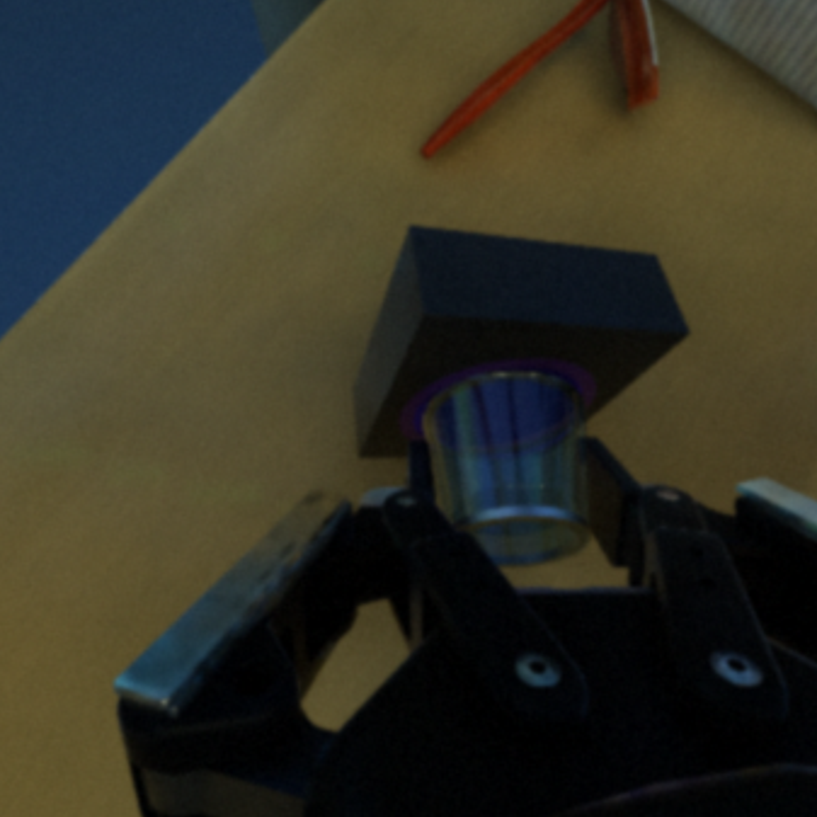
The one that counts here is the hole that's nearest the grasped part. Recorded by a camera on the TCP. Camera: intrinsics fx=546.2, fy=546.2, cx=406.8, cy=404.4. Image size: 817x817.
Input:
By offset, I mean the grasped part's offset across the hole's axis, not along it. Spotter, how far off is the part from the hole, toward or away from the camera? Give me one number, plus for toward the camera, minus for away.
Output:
+9.1 mm
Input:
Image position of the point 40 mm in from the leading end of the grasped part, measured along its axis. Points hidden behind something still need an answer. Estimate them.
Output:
[516, 544]
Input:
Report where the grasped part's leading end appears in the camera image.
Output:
[502, 418]
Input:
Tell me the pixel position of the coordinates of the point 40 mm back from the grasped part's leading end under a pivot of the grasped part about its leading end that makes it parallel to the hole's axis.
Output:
[531, 548]
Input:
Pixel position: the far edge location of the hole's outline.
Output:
[503, 443]
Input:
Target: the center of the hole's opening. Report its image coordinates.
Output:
[496, 412]
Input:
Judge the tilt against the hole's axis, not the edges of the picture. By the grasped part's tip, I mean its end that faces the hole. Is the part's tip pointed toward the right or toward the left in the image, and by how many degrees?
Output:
Toward the right, 5°
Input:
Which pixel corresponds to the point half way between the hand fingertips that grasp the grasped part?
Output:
[501, 463]
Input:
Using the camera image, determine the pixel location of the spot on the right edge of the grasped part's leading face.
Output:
[585, 407]
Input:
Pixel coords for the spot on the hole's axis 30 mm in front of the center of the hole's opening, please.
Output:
[515, 499]
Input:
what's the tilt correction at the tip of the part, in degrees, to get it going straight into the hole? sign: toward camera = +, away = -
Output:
+8°
